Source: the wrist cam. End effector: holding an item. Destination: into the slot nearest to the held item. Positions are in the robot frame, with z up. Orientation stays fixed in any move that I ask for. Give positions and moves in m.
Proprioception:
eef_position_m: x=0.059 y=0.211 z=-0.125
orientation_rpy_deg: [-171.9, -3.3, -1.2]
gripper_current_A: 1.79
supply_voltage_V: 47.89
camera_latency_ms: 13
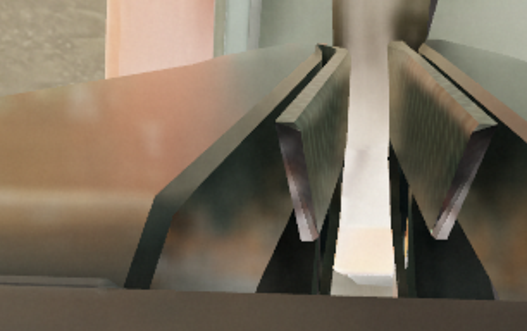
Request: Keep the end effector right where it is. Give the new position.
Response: x=0.059 y=0.211 z=-0.125
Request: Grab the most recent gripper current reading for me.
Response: 1.79 A
